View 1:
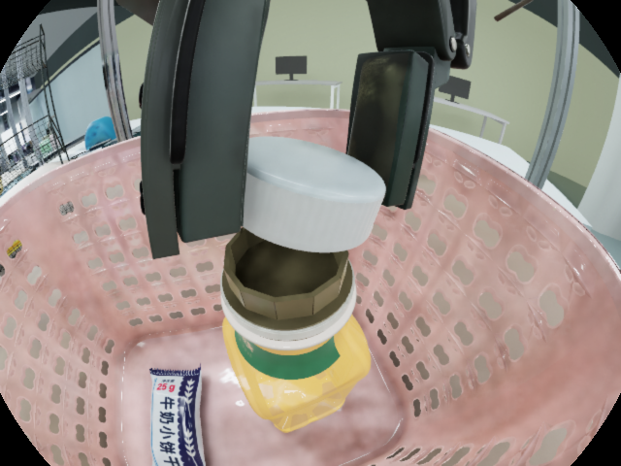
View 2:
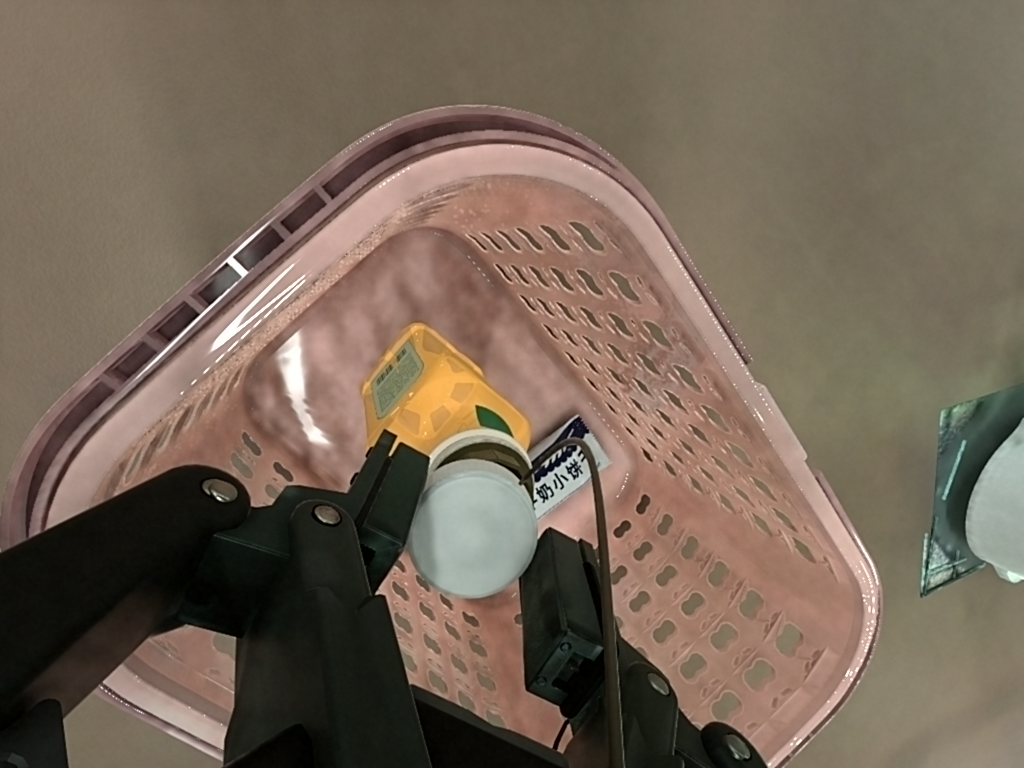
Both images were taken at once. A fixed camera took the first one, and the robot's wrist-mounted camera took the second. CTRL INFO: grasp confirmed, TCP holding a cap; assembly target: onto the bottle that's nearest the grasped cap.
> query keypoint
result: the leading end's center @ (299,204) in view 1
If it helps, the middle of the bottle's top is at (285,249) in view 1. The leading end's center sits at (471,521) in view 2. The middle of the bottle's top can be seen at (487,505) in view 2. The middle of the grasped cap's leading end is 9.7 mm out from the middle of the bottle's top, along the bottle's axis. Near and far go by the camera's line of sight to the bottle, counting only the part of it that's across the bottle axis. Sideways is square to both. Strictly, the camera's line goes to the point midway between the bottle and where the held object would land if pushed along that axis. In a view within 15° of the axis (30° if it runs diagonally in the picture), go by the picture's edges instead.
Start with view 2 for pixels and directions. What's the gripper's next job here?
Swing the cap's rear end 5° right and 14° away from the camera, pivoting on its leading end. Shift the cap 6.8 mm right and 3.9 mm away from the camera. Then slide it straight on.
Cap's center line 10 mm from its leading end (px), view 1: (309,168)
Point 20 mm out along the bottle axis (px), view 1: (280,180)
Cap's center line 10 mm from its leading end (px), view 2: (472,532)
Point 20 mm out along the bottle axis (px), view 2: (504,537)
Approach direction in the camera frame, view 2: [-0.30, -0.27, 0.91]
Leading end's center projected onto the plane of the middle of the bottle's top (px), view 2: (464,506)
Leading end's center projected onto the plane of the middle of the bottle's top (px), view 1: (300,233)

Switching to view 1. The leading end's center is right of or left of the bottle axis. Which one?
Right

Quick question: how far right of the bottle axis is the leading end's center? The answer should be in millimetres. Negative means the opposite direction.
4.3

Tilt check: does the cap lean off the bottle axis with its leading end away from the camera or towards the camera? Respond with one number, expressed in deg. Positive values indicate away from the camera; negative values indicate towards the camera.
-4
